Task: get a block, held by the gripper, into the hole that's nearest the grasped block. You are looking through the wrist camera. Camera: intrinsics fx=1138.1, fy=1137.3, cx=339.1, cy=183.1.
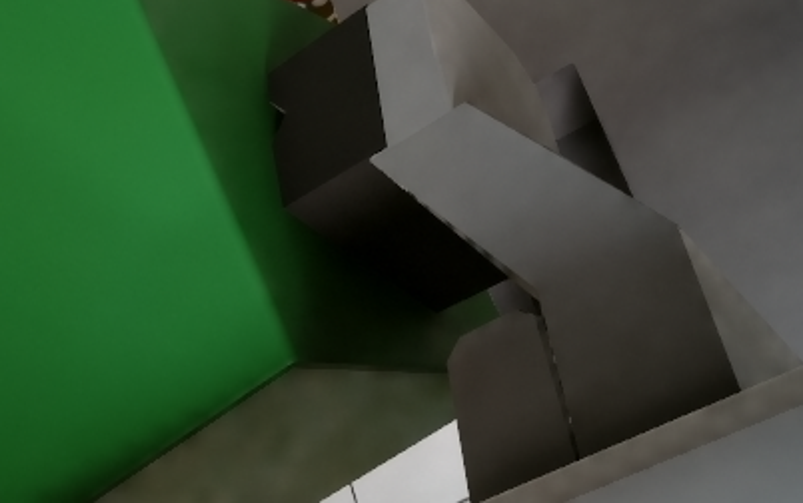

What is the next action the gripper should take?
Tilt the block's rear end 2.0° toward the top of the picture and 3.1° further from the camera, pivoting on its leading end. Roll it 6.9° clockwise, as seen from its rear end. Move the block 12 mm toward the top of the picture and 8 mm further from the camera. Then push it straight in.

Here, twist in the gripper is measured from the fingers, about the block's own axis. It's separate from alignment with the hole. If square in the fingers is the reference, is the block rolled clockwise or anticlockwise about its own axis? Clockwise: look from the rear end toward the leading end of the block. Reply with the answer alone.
anticlockwise

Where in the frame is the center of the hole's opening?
(540, 223)

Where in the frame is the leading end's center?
(329, 263)

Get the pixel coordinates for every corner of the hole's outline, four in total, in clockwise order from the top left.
(420, 149), (573, 61), (683, 311), (507, 389)

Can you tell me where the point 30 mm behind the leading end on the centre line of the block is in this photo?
(115, 223)

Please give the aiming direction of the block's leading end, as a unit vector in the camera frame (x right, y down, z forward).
[0.52, 0.16, 0.84]

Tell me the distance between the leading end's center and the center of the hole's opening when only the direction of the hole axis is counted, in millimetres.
57 mm

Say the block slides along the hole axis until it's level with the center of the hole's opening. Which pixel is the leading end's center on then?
(563, 325)
